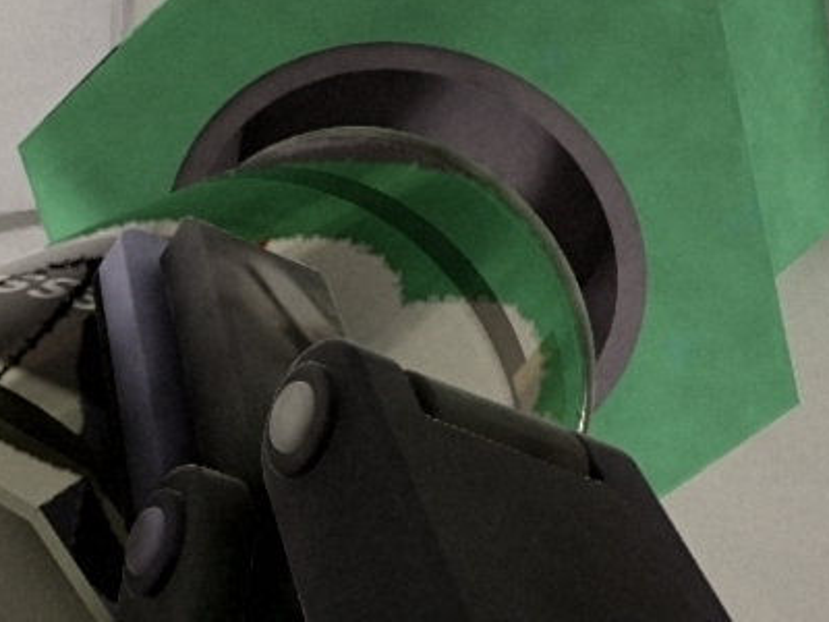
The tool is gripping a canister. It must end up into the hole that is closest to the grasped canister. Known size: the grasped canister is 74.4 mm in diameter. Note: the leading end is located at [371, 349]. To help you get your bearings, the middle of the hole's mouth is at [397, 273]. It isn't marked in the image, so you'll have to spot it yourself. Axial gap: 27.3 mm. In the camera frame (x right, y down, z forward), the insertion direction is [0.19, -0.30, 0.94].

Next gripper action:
Tilt the canister's back end 14 deg right and 8 deg to the far side, pivoting on its leading end. Then push it straight in.
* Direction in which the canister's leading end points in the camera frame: [0.38, -0.09, 0.92]
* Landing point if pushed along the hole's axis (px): [394, 274]
